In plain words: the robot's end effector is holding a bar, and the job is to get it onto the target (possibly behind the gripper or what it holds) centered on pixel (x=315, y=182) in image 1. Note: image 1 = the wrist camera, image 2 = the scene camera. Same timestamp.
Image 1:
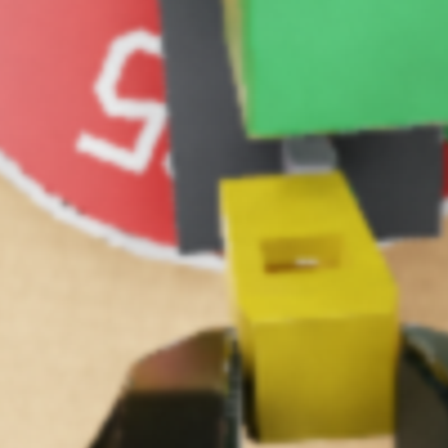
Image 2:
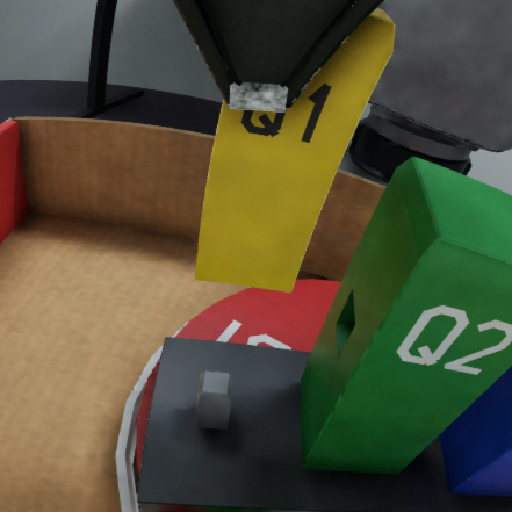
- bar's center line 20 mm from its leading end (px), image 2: (280, 138)

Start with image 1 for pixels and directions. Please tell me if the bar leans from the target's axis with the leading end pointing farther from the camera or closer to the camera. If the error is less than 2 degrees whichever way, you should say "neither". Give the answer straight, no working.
neither
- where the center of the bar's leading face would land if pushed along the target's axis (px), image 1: (267, 170)
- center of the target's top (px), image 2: (215, 382)
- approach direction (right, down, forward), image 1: [0.02, -0.38, 0.92]

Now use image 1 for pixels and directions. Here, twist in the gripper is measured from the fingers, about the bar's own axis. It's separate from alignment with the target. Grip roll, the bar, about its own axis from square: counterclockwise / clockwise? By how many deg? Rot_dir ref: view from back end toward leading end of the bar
counterclockwise, 2 degrees
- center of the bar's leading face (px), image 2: (248, 256)
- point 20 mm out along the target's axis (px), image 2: (224, 307)
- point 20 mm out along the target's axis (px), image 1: (333, 232)
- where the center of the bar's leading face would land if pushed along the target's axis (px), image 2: (231, 356)
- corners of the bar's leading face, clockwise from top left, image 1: (219, 179), (341, 170), (344, 283), (226, 291)

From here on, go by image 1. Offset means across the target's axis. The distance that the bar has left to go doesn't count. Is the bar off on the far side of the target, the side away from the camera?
No

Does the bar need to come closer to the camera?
No.
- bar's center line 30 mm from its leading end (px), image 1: (312, 338)
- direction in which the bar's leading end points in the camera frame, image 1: [0.01, -0.37, 0.93]
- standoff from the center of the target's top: 25 mm

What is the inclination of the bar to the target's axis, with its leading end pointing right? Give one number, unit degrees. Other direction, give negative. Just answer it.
-1
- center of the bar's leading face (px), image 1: (283, 232)
